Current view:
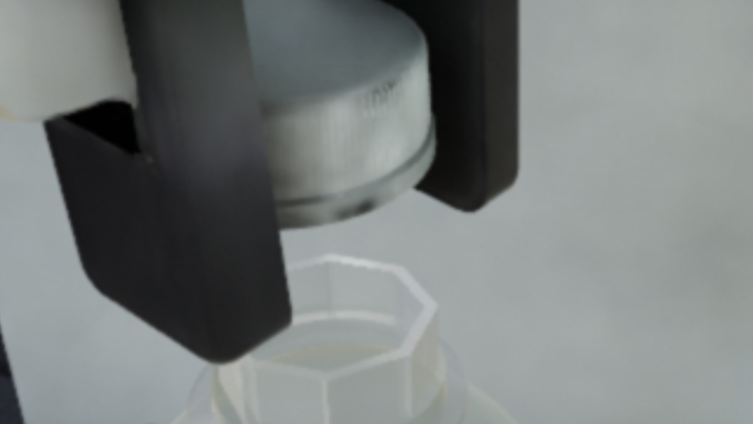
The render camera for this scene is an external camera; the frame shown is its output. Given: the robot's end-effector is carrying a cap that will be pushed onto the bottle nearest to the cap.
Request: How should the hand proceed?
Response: Swing the cap's rear end 4.6° away from the camera, pivoting on its lower end. Move the cap 3 mm right and 3 mm towards the camera. Then slide it straight on.
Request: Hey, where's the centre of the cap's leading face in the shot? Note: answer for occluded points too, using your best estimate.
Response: [291, 148]
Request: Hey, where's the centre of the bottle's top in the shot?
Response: [327, 312]
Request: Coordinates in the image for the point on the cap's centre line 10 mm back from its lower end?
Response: [281, 58]
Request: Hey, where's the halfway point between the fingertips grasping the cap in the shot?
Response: [321, 236]
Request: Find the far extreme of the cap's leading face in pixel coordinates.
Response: [288, 83]
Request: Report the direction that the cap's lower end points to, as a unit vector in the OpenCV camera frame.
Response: [-0.07, 0.83, 0.56]
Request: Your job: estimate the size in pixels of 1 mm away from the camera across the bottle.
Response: 5.4
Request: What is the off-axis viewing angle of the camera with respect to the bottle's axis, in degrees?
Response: 54.8
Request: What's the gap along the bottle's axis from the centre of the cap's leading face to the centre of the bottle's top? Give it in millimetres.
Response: 18 mm
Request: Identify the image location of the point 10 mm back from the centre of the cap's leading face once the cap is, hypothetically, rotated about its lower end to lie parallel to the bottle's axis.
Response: [284, 55]
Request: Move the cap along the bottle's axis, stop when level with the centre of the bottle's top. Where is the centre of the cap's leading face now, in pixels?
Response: [301, 299]
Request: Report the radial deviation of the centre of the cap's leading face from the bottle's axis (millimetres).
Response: 4
